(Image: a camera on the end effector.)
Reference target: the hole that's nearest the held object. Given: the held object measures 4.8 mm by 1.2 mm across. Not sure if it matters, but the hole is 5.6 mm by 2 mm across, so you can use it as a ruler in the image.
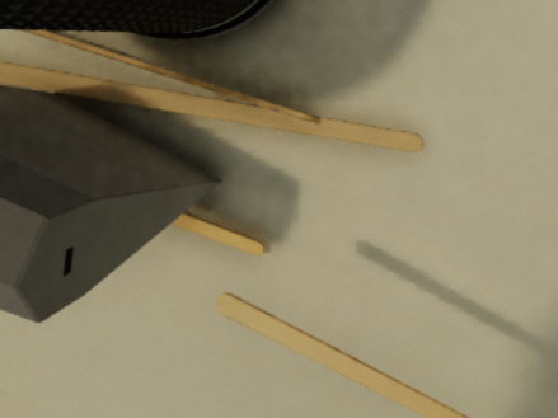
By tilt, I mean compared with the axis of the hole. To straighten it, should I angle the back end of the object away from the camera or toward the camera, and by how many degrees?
Away from the camera, 3 degrees
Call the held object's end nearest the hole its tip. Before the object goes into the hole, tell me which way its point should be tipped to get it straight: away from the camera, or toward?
Toward
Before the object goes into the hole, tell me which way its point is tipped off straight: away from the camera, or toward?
Away
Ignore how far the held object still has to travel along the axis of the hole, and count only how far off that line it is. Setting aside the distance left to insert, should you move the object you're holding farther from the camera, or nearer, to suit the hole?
Nearer
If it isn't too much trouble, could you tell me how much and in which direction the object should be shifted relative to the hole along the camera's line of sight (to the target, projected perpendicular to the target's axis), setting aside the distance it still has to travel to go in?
4 mm toward the camera
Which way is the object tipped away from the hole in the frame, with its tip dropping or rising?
rising
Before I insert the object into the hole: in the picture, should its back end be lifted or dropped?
Lifted
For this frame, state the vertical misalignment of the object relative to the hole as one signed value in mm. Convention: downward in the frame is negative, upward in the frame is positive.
+4 mm
